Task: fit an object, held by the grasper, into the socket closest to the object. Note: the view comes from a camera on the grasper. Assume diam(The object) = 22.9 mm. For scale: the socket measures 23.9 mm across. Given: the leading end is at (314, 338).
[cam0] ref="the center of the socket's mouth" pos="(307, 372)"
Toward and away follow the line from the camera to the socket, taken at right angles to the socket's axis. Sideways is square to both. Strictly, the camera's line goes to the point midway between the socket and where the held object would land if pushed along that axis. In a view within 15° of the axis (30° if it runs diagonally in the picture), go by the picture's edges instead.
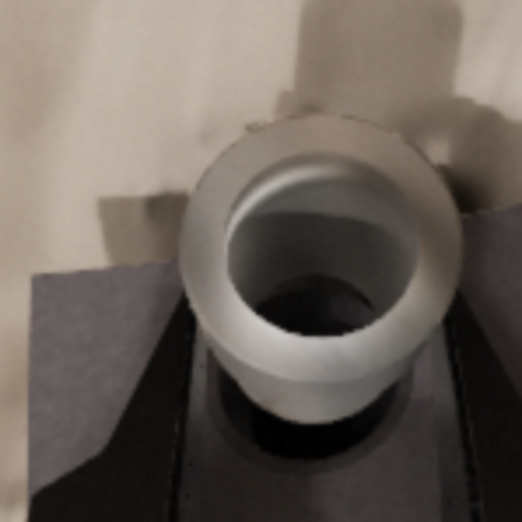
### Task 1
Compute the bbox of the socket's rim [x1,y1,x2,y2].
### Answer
[216, 287, 399, 460]

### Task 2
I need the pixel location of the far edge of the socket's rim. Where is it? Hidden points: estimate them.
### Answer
(270, 297)

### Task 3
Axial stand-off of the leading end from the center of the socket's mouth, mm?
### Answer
15.4 mm

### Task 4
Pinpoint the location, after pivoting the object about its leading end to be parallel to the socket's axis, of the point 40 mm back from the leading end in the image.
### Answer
(253, 205)

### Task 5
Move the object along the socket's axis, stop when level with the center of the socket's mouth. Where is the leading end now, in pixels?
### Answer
(328, 370)

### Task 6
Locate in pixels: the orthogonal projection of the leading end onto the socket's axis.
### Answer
(289, 340)

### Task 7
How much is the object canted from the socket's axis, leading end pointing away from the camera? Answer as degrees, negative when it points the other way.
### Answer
9

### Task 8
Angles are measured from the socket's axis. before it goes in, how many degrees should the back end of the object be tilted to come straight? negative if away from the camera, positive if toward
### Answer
-9°

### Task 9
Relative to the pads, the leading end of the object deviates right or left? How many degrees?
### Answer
0°

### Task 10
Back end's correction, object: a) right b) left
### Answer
b
